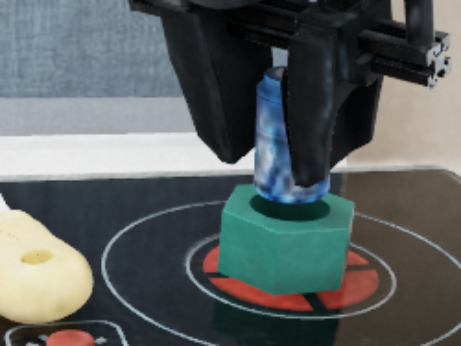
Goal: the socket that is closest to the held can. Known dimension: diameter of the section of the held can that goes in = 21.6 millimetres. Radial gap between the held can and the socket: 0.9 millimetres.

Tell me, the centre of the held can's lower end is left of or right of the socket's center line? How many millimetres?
0 mm

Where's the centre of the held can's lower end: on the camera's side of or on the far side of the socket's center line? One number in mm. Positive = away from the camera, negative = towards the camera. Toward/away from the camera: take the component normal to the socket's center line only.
0
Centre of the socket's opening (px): (290, 205)
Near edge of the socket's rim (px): (288, 221)
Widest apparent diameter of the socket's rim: 81 px
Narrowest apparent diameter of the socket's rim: 30 px
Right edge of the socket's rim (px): (330, 210)
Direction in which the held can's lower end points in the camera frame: [-0.04, 0.92, 0.39]
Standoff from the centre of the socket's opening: 5 mm
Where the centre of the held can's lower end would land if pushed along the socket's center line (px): (289, 205)
